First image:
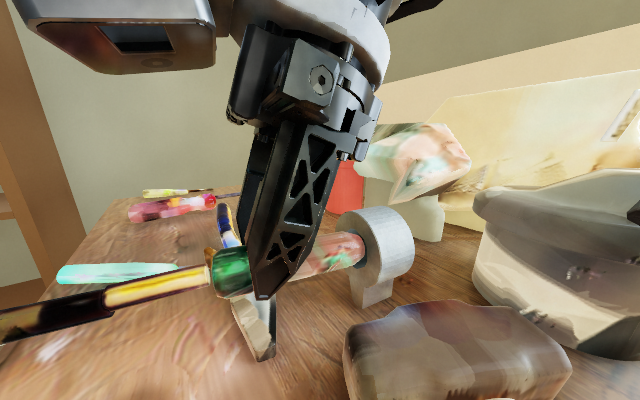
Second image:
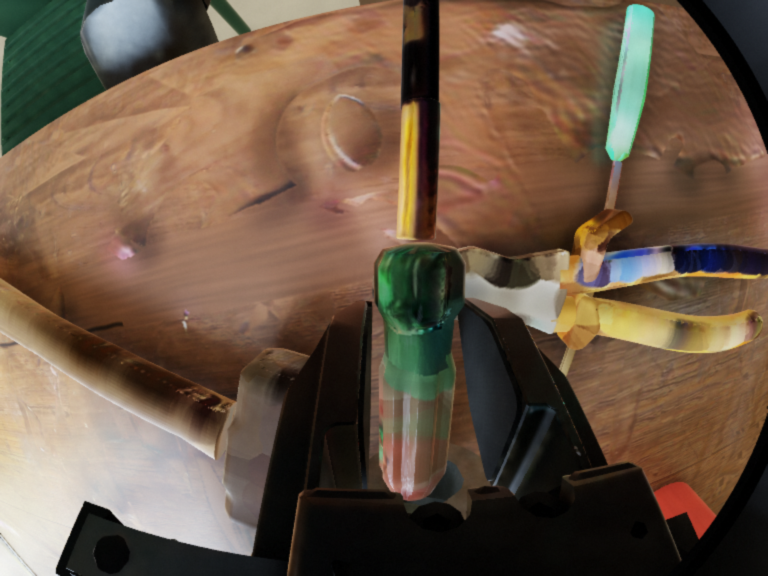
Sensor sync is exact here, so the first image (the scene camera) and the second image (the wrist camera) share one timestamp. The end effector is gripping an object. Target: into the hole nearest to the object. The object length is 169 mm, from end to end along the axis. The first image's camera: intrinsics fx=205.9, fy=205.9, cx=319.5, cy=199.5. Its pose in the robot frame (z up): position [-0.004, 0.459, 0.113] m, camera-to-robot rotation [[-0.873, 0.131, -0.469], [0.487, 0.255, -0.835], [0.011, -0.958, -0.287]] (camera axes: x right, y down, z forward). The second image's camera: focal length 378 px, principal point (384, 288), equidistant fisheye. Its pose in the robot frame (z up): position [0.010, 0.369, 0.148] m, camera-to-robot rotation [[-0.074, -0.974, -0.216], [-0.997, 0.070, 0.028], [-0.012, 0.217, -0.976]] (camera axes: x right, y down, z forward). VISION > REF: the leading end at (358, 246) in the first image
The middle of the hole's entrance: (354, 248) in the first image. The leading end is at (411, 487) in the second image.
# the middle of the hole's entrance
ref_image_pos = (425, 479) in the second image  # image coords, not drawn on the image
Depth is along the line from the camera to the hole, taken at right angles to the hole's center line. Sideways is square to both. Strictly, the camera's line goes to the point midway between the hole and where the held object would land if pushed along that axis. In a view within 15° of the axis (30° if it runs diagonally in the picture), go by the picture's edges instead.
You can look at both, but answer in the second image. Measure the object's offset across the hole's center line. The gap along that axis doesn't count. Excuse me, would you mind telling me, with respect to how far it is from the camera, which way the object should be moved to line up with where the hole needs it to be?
Farther from the camera

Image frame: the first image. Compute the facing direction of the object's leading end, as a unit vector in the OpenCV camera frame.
[0.91, -0.10, 0.40]

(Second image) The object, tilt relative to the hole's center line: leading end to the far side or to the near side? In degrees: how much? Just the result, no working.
0°

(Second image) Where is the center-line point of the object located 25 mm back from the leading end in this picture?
(415, 430)

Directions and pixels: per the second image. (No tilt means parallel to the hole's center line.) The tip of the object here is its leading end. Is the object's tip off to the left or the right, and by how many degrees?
The left, 3°

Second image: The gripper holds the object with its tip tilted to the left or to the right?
The tip is tilted to the left.

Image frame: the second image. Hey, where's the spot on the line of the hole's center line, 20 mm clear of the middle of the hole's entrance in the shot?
(426, 435)

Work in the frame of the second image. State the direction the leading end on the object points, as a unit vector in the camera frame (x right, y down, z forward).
[-0.01, 0.97, 0.23]

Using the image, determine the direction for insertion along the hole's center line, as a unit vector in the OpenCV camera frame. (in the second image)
[0.04, 0.98, 0.22]

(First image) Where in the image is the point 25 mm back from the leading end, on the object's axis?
(323, 254)

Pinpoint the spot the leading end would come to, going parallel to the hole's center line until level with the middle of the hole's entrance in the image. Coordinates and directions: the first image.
(359, 246)

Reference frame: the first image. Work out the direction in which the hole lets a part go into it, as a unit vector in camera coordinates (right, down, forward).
[0.89, -0.12, 0.44]

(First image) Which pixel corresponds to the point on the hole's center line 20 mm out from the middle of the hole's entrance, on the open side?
(328, 255)

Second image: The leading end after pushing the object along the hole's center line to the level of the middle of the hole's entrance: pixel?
(411, 488)

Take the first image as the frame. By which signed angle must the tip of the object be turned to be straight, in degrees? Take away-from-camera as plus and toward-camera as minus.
+2°

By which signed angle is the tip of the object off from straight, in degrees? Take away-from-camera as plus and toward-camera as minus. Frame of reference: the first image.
-2°
